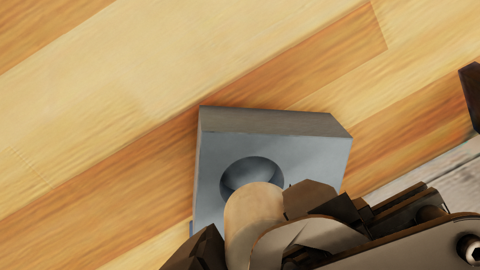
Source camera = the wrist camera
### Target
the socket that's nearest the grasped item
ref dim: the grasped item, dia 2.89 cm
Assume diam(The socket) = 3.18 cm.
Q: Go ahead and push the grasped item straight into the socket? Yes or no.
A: No. Swing the grasped item's tail end 8.9° farther from the camera, pivoting on its leading end. Shift the grasped item 4.2 mm farther from the camera. Then push it straight in.
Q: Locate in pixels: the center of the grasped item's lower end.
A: x=258, y=212
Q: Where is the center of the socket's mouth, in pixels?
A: x=252, y=185
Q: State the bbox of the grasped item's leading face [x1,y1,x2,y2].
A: [223, 180, 292, 242]
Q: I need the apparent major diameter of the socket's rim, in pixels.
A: 66 px
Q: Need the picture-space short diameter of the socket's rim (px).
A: 55 px
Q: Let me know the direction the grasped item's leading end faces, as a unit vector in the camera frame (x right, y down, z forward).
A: [-0.06, -0.29, 0.95]
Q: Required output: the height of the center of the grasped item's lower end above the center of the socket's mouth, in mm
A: 26.8 mm
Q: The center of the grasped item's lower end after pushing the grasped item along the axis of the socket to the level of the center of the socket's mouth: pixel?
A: x=249, y=178
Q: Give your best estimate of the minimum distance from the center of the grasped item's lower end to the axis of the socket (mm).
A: 4.2 mm
